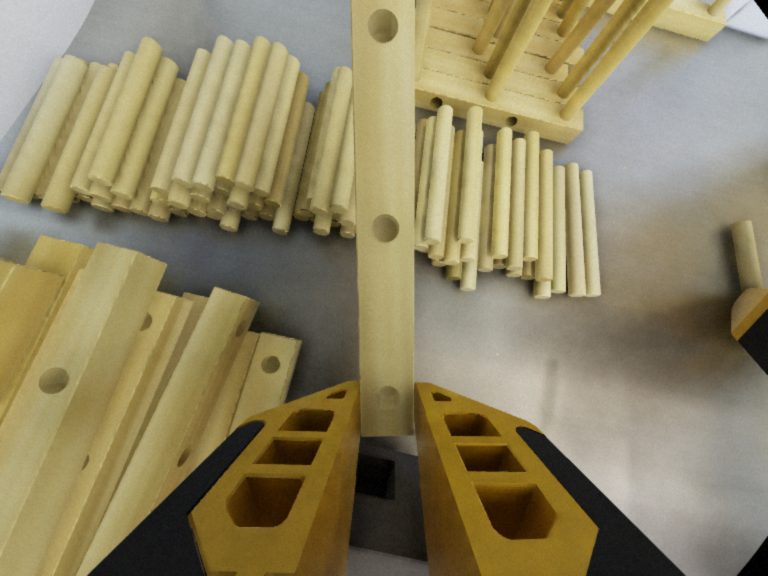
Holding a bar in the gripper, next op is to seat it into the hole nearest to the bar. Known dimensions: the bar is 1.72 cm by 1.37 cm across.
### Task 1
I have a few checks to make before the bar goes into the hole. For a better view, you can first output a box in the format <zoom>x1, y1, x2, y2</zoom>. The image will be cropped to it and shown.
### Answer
<zoom>240, 260, 550, 570</zoom>
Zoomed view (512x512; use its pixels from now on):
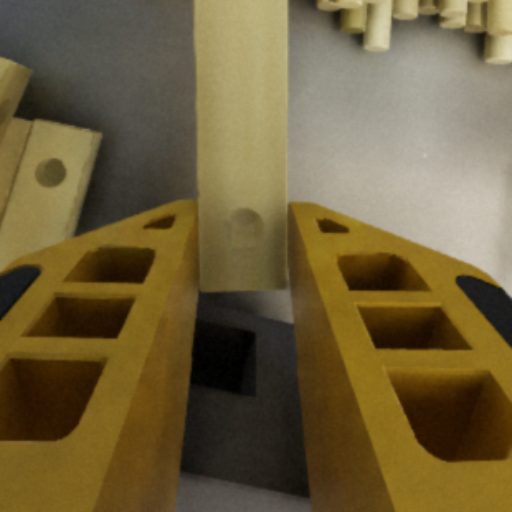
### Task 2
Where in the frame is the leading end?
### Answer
[242, 270]
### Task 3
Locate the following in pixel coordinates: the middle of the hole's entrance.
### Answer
[215, 353]
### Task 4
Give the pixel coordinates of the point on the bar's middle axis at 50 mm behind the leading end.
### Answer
[239, 36]
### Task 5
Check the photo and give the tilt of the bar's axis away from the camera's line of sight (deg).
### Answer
56°
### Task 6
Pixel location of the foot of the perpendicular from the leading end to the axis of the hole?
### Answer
[239, 280]
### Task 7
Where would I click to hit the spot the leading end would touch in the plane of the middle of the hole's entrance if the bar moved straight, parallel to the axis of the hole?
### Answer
[218, 343]
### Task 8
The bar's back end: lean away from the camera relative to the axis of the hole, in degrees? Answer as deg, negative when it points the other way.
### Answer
8
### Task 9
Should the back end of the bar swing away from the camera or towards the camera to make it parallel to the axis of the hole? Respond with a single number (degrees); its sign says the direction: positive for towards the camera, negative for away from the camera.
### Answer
8
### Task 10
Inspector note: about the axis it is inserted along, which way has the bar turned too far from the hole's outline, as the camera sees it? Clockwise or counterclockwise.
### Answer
counterclockwise
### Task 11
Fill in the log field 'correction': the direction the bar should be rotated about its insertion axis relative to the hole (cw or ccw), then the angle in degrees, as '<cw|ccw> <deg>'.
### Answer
cw 2
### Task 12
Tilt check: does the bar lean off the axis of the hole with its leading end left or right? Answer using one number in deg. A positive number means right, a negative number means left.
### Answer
17
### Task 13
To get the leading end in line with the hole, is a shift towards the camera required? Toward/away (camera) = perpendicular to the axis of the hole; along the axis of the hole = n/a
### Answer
yes
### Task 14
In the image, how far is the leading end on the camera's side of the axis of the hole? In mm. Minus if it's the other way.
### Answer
-2.7
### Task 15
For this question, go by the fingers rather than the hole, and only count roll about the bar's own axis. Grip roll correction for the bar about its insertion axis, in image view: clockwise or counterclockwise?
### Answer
clockwise
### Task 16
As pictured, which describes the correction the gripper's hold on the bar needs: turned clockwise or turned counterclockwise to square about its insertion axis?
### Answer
It needs to be turned clockwise.
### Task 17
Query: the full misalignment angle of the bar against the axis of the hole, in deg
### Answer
19°
